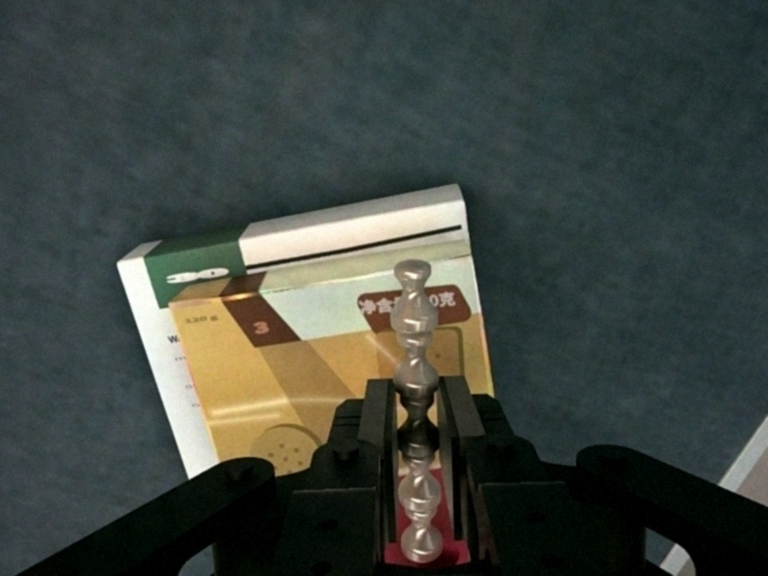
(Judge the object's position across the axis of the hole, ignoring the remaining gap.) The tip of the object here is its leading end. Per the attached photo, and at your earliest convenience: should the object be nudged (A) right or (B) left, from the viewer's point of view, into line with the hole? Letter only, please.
A

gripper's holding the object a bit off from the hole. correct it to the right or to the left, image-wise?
to the right

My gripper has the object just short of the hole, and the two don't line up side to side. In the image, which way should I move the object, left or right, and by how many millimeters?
Right, 4 mm

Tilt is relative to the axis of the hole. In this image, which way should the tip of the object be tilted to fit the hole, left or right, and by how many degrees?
Right, 8.2 degrees

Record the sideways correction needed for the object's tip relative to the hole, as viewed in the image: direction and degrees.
Right, 8.2°

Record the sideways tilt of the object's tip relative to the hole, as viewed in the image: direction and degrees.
Left, 8.2°
